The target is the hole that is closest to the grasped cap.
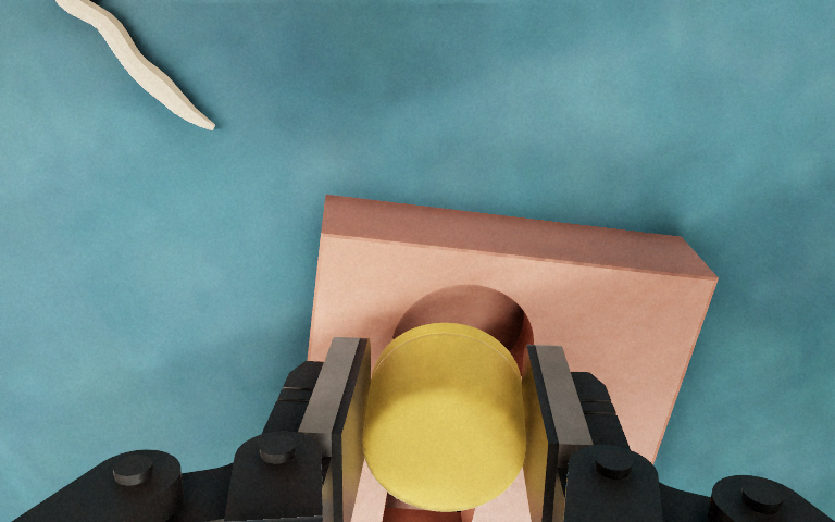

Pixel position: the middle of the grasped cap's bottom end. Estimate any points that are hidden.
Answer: (446, 387)
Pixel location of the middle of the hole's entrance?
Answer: (462, 348)
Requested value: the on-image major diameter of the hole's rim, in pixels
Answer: 143
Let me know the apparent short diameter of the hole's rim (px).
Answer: 121
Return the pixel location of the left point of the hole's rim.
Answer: (392, 361)
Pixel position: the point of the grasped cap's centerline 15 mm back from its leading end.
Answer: (444, 434)
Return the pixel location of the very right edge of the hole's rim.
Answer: (533, 334)
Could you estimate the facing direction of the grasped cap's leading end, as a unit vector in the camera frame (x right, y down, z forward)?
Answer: [0.05, -0.43, 0.90]
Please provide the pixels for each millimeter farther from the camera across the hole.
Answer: 3.8
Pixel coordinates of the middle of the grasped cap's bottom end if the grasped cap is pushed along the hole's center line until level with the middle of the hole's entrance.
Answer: (439, 347)
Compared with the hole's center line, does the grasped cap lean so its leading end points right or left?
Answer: Right
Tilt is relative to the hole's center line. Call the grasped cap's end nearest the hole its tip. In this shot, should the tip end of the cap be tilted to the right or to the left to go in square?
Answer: It should be tilted to the left.
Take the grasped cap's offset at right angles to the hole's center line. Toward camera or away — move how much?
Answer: 1.4 mm away from the camera.
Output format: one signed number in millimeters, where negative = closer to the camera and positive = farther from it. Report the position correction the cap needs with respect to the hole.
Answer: 1.4
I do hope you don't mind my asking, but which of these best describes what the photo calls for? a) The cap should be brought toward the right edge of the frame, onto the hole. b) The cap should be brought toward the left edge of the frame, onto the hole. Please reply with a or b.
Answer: a
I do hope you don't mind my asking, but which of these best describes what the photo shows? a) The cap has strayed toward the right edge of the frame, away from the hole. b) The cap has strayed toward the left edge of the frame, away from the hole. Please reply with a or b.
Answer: b
